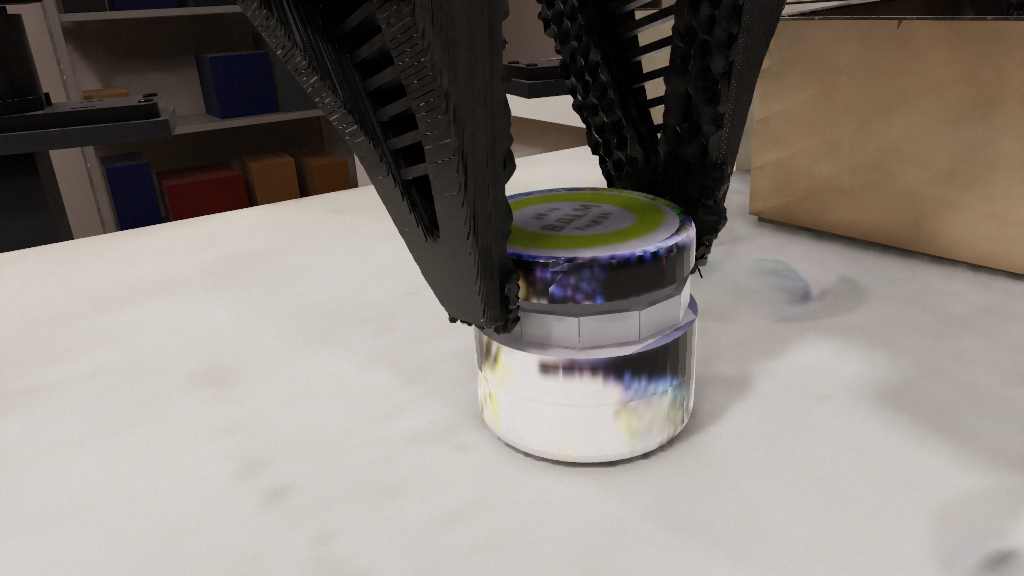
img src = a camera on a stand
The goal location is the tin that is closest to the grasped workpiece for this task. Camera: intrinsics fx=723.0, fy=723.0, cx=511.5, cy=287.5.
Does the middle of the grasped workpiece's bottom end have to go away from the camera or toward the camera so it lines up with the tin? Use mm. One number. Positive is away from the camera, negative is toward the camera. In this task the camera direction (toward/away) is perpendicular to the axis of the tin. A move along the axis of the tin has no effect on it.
-2.1

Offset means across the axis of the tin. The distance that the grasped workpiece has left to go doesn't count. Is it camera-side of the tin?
No.

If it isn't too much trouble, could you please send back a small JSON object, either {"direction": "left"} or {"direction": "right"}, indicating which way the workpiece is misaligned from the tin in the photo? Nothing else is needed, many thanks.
{"direction": "left"}

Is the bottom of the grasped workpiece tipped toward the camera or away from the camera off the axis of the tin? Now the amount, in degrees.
away, 0.9 degrees

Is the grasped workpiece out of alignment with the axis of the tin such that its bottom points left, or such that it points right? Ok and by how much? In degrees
left, 0.6 degrees
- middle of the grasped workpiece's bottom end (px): (574, 256)
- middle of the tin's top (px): (582, 274)
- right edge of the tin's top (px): (689, 271)
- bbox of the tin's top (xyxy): [480, 241, 690, 316]
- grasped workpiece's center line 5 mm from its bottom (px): (573, 228)
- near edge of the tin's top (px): (584, 316)
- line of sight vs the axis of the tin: 69.4 degrees
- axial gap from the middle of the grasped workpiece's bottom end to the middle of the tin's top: 2.5 mm
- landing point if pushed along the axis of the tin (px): (574, 270)
